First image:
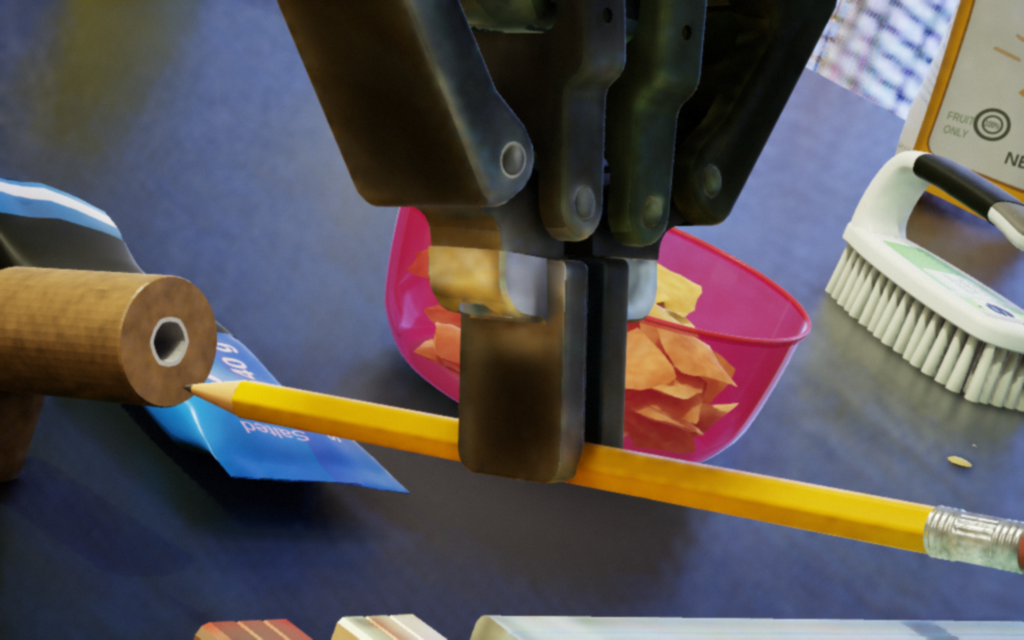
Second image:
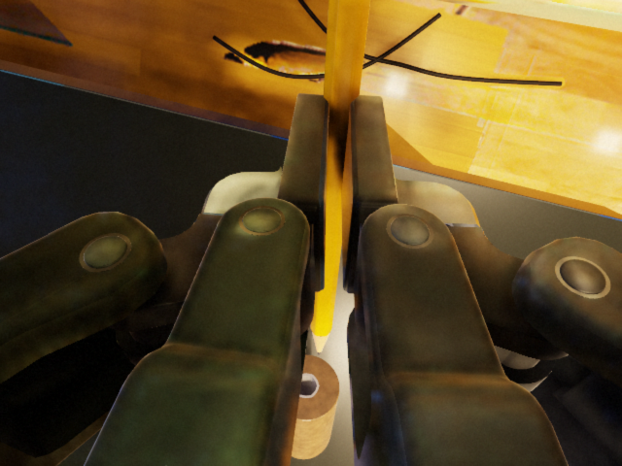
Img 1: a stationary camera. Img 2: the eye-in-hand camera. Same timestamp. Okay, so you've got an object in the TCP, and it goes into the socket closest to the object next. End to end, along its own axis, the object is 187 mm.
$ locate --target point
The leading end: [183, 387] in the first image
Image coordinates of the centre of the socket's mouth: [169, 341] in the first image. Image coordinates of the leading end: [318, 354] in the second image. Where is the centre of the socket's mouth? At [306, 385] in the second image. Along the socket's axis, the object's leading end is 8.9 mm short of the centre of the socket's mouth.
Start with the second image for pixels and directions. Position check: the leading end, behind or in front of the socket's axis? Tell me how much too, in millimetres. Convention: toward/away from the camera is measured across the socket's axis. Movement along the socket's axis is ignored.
8 mm behind
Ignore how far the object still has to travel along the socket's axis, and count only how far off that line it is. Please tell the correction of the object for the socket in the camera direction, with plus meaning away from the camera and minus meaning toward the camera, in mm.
-8 mm
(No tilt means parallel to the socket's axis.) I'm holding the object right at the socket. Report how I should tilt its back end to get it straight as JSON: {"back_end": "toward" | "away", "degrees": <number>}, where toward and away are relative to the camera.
{"back_end": "toward", "degrees": 4}
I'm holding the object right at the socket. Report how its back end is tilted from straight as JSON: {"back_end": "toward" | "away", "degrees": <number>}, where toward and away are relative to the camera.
{"back_end": "away", "degrees": 4}
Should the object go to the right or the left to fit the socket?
It should go to the left.
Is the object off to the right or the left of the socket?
It's off to the right.
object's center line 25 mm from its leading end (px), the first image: [277, 405]
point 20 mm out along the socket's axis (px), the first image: [242, 347]
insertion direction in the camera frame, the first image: [-0.76, -0.05, 0.65]
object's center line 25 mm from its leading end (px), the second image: [322, 313]
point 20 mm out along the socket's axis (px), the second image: [307, 359]
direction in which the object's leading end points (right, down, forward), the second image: [-0.03, 0.76, 0.65]
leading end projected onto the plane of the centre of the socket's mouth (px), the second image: [317, 365]
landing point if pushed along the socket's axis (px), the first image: [151, 384]
